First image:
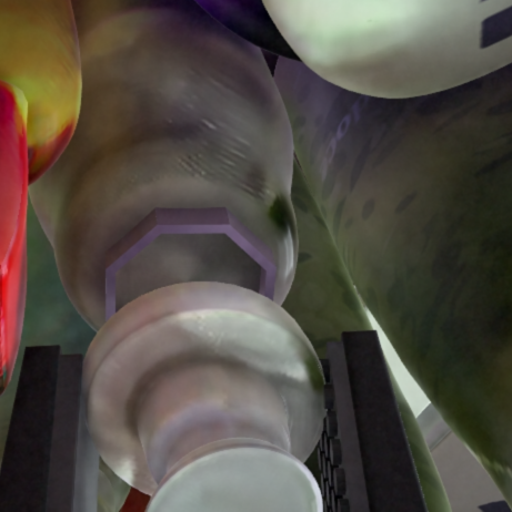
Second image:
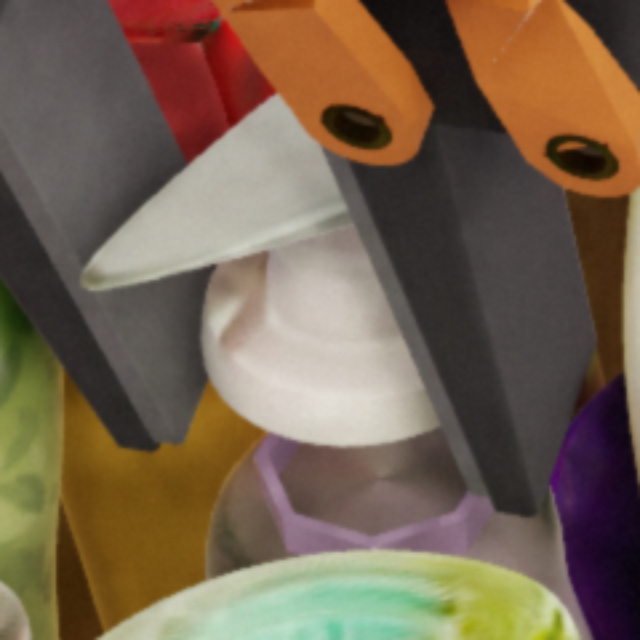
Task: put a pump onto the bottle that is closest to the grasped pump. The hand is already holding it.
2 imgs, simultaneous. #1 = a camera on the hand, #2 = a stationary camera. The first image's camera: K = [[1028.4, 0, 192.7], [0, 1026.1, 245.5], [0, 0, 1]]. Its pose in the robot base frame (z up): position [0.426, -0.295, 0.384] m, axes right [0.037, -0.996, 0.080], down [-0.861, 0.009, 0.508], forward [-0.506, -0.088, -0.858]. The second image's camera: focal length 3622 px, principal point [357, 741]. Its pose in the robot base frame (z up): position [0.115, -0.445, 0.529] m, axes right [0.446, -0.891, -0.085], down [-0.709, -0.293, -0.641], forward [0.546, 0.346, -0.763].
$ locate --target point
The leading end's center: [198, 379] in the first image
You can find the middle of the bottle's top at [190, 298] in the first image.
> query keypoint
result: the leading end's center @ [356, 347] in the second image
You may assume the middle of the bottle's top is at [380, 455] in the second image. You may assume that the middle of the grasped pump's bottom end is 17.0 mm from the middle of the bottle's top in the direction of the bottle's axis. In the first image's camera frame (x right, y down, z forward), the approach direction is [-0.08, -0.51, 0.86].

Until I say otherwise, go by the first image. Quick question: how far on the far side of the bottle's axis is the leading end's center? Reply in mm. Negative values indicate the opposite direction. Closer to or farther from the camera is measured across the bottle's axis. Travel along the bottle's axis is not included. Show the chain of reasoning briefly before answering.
The first image: leading end at [198, 379], bottle at [190, 298]
The second image: leading end at [356, 347], bottle at [380, 455]
Let g be the gap along the axis, d the offset away from the first image's camera, and s the offset to the right in the first image
s ≈ -0.5 mm
In the first image it looks 10.8 mm out along the axis: 0.56 g + 0.83 d = 10.8
In the second image it looks 11.0 mm out along the axis: 0.7 g - 0.66 d - 0.27 s = 11.0
Solving: g = 17.0 mm, d = 1.6 mm
Final answer: 1.6

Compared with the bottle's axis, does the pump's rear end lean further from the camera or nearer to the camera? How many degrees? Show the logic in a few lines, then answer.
If it were straight, the pump would be seen about 38° from end-on
It's seen about 36° from end-on
Its rear end leans 38 - 36 = 2° nearer to the camera, so its leading end points further from the camera
Final answer: nearer, 2°

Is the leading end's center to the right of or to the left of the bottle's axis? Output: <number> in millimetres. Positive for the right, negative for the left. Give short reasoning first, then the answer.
Leading end at [198, 379], bottle at [190, 298]
Gap along the axis ≈ 17.0 mm
Pushed straight on, it lands at [188, 308]
Its miss has a component of 3.5 px to the left
Scale that way ≈ 6.84 px/mm
Offset = 3.5 / 6.84 = 0.5 mm
Final answer: -0.5

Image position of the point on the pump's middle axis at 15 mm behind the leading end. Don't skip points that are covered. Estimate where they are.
[209, 452]

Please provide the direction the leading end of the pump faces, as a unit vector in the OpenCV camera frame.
[-0.08, -0.47, 0.88]

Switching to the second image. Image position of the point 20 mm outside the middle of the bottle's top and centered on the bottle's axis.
[363, 315]

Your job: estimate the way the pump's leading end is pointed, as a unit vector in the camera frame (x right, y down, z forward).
[0.07, 0.67, 0.74]

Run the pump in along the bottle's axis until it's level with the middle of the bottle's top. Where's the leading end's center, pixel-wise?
[370, 465]

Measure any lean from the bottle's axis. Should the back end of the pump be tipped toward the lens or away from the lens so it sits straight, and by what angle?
Toward the lens, 2°

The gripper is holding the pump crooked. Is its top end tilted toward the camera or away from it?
away

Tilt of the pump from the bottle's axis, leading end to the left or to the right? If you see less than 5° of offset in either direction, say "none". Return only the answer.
none
